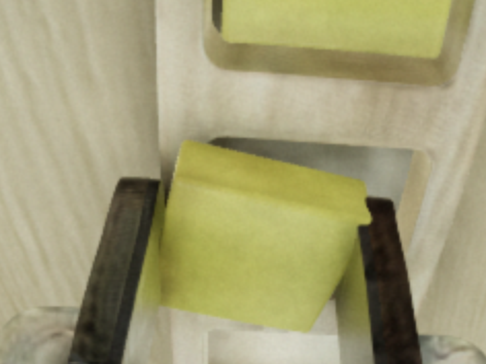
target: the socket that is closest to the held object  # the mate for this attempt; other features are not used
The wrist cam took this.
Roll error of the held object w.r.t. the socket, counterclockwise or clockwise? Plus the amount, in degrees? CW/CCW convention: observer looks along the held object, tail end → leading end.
Clockwise, 12°
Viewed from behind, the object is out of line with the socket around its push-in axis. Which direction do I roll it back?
Counterclockwise
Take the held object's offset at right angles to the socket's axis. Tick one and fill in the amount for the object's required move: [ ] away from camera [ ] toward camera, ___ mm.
Away from camera, 2.7 mm
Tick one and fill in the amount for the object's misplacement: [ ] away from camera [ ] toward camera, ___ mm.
Toward camera, 2.7 mm
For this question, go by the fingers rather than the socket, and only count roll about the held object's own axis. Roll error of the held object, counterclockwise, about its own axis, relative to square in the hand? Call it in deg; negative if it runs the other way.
-12
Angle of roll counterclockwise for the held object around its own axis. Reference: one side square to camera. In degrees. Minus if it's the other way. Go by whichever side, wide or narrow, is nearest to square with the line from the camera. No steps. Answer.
-13
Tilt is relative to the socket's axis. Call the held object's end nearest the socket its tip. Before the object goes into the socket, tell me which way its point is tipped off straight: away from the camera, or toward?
Toward
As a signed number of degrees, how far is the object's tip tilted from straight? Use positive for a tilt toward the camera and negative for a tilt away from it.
+3°
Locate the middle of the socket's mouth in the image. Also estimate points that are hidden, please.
[309, 230]
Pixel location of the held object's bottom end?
[252, 223]
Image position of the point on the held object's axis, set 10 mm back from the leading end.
[250, 265]
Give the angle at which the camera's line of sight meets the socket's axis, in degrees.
43°
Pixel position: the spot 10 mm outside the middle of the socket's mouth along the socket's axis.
[311, 270]
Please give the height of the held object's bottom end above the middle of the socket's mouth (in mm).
1.0 mm
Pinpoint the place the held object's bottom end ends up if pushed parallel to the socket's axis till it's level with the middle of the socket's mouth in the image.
[252, 220]
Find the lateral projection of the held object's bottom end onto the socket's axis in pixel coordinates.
[309, 234]
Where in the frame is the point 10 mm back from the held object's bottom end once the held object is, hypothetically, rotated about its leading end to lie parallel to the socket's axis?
[250, 263]
